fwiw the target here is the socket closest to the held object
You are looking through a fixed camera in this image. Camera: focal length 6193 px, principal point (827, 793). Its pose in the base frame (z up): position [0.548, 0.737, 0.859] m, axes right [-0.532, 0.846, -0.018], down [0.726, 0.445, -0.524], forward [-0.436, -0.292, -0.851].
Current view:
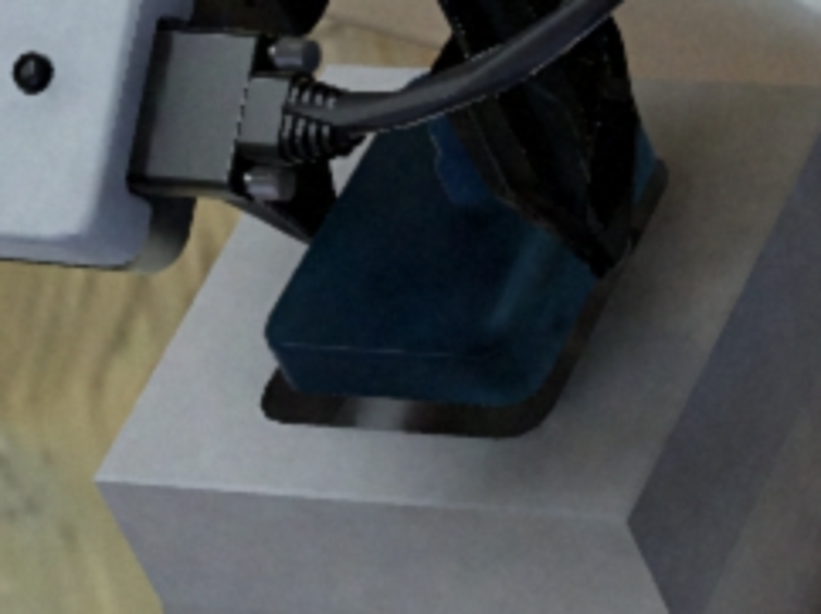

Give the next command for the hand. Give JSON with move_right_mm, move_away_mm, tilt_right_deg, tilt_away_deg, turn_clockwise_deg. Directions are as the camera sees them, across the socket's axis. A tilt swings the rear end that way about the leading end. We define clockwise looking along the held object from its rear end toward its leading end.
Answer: {"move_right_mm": -2.3, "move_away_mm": -0.5, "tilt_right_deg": 1, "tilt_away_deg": 0, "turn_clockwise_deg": -1}
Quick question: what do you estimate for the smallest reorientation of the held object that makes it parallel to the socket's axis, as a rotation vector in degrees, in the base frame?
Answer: [-1, -1, 0]
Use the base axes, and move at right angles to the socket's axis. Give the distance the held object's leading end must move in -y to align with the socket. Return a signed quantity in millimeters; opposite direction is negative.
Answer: +1
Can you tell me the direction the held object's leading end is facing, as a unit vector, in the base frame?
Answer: [-0.02, 0.34, -0.94]
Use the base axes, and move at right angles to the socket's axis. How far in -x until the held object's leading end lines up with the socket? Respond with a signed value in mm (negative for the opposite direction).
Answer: -2
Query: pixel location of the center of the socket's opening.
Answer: (470, 278)
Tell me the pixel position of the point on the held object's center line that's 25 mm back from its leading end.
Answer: (419, 145)
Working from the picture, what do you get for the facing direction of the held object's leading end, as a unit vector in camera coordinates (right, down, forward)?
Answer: [0.32, 0.63, 0.71]
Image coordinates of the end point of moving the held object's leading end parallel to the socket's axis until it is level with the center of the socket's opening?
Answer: (483, 270)
